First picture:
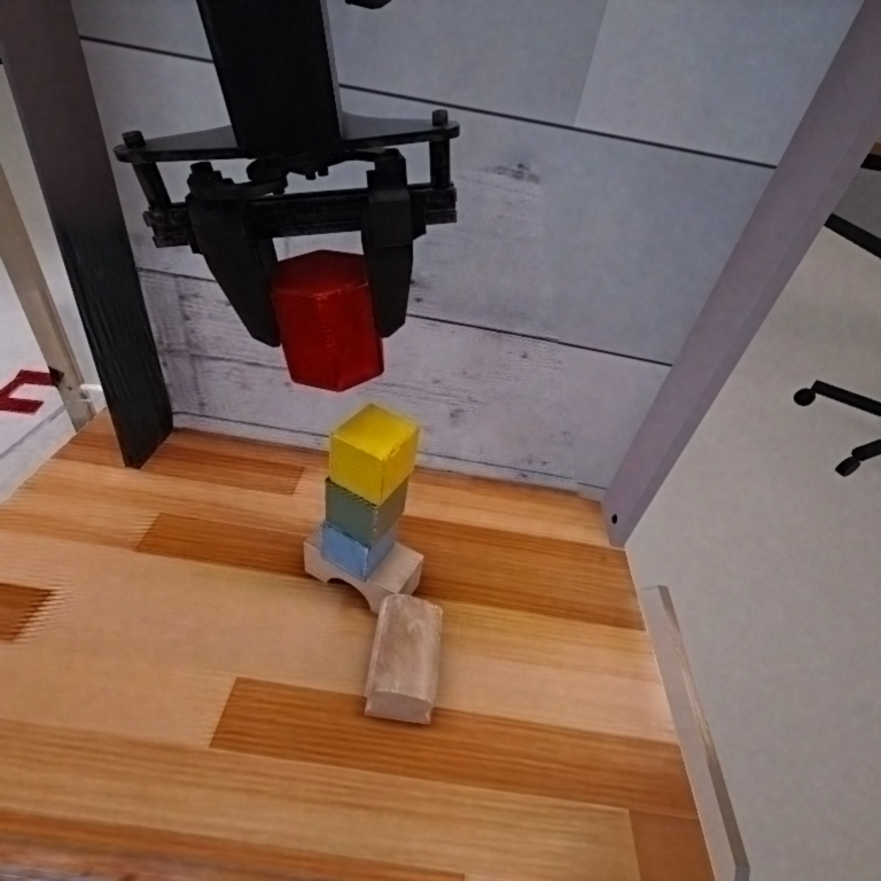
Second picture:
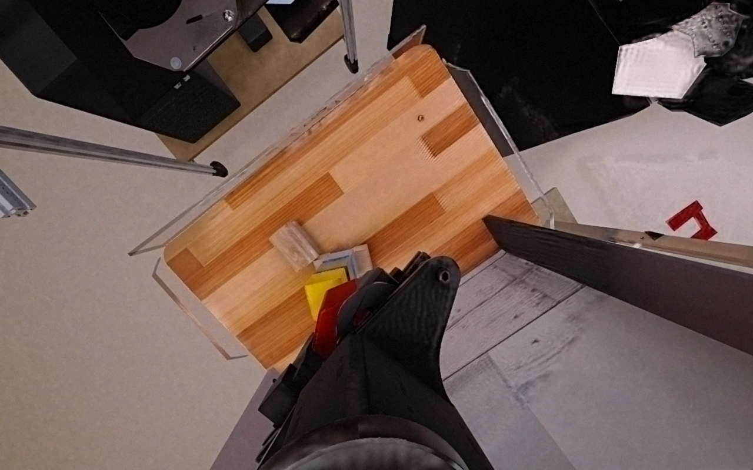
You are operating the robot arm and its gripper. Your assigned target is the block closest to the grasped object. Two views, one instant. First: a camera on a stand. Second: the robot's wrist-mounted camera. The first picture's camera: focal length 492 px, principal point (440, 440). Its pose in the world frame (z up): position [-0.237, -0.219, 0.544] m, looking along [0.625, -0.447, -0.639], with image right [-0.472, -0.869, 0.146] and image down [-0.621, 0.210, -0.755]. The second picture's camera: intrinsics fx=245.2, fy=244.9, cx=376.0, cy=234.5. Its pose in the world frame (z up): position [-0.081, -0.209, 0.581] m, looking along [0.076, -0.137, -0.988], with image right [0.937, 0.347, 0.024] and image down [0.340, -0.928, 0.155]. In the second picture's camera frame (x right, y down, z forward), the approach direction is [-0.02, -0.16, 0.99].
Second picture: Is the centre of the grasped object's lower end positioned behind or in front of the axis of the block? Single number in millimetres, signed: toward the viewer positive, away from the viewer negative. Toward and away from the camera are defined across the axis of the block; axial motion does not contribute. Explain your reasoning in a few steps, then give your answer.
The second picture: leading end at (352, 309), block at (326, 300)
The first picture: leading end at (339, 363), block at (376, 428)
Let g be the gap along the axis, d the offset away from the second picture's camera, and s the offset to the right in the second picture
s ≈ 19.0 mm
In the second picture it looks -0.4 mm out along the axis: 0.43 g + 0.9 d - 0.1 s = -0.4
In the first picture it looks 25.9 mm out along the axis: 0.77 g + 0.31 d + 0.55 s = 25.9
Solving: g = 24.0 mm, d = -9.8 mm
Answer: 9.8
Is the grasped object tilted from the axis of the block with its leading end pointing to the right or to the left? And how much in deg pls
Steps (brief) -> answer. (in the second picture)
Leading end at (352, 309)
10 mm back along its center line: (352, 315)
If it were straight, that would be at (351, 317)
The difference has a component of 1.0 px to the right
At about 1.63 px/mm, that's 1.0 / 1.63 = 0.6 mm
Its back end leans asin(0.6 / 10) = 3° that way, so its leading end points to the left
Answer: 3° left
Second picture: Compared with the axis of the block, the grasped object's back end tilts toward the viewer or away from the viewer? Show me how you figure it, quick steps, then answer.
Leading end at (352, 309)
10 mm back along its center line: (352, 315)
If it were straight, that would be at (351, 317)
The difference has a component of 2.6 px toward the viewer
At about 1.53 px/mm, that's 2.6 / 1.53 = 1.7 mm
Its back end leans asin(1.7 / 10) = 10° that way, so its leading end points away from the viewer
Answer: toward
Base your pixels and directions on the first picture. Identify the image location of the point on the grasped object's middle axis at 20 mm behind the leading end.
(330, 321)
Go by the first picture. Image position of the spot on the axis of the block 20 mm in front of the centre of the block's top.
(379, 391)
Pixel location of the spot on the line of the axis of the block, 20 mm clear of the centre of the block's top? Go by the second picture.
(321, 313)
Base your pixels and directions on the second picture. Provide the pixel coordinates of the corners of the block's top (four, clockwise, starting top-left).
(303, 286), (340, 278), (349, 314), (313, 322)
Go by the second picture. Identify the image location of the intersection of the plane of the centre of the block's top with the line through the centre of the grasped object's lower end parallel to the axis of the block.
(354, 295)
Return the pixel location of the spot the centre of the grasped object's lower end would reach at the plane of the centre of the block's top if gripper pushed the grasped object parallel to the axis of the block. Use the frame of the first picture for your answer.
(338, 408)
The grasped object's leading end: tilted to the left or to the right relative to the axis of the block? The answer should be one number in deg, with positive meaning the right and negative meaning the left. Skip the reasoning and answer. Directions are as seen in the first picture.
10
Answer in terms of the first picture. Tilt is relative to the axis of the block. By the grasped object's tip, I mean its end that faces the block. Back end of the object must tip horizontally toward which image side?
Right
